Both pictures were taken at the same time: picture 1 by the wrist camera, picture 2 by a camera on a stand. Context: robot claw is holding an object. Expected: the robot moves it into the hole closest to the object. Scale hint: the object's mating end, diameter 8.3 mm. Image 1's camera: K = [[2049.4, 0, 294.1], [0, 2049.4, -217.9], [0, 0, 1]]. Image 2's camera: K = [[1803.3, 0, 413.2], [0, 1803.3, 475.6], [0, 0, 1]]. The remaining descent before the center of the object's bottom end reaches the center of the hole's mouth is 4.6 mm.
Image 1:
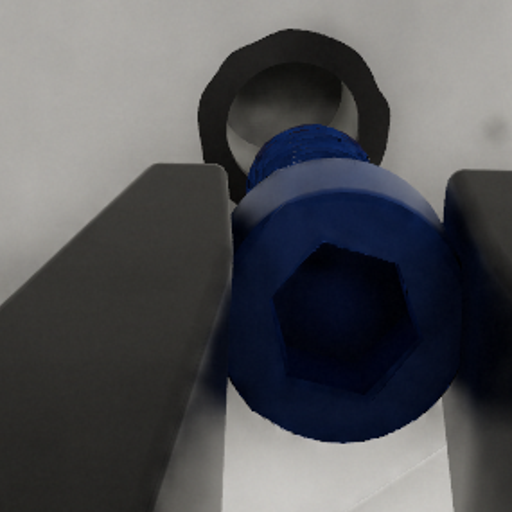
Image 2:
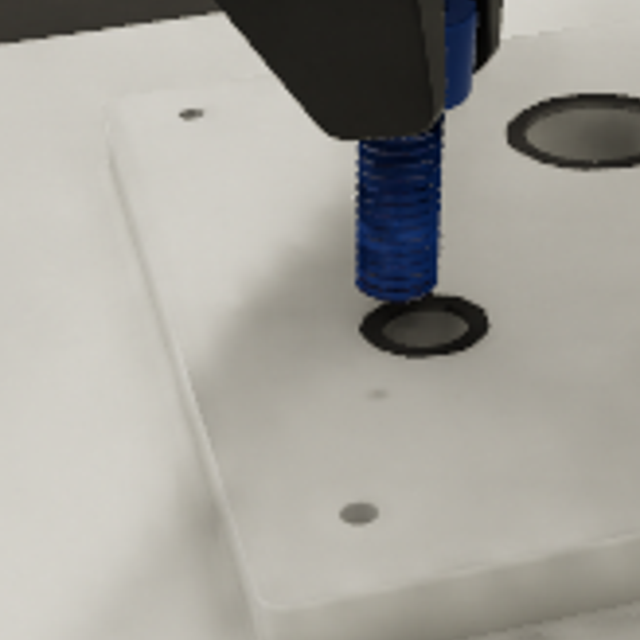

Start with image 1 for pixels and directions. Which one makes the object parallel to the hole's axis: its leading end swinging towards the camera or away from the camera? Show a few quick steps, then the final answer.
If it were straight, the object would be seen about 18° from end-on
It's seen about 13° from end-on
Its rear end leans 18 - 13 = 5° towards the camera, so its leading end points away from the camera
Answer: towards
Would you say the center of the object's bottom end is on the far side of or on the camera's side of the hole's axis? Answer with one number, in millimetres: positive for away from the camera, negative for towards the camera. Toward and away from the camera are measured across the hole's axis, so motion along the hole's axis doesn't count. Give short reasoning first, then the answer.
Image 1: leading end at [310, 186], hole at [293, 127]
Image 2: leading end at [396, 285], hole at [425, 324]
Let g be the gap along the axis, d the offset away from image 1's camera, and s the offset to the right in image 1
s ≈ -0.2 mm
In image 1 it looks 3.8 mm out along the axis: 0.29 g + 0.96 d = 3.8
In image 2 it looks 4.1 mm out along the axis: 0.86 g - 0.5 s = 4.1
Solving: g = 4.7 mm, d = 2.6 mm
Answer: 2.6
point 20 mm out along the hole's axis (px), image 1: [327, 225]
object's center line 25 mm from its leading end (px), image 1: [342, 295]
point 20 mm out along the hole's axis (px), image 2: [415, 141]
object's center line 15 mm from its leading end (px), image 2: [401, 144]
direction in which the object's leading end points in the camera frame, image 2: [-0.04, 0.83, 0.56]
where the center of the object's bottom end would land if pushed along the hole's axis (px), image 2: [399, 324]
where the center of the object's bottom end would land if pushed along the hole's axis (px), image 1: [303, 165]
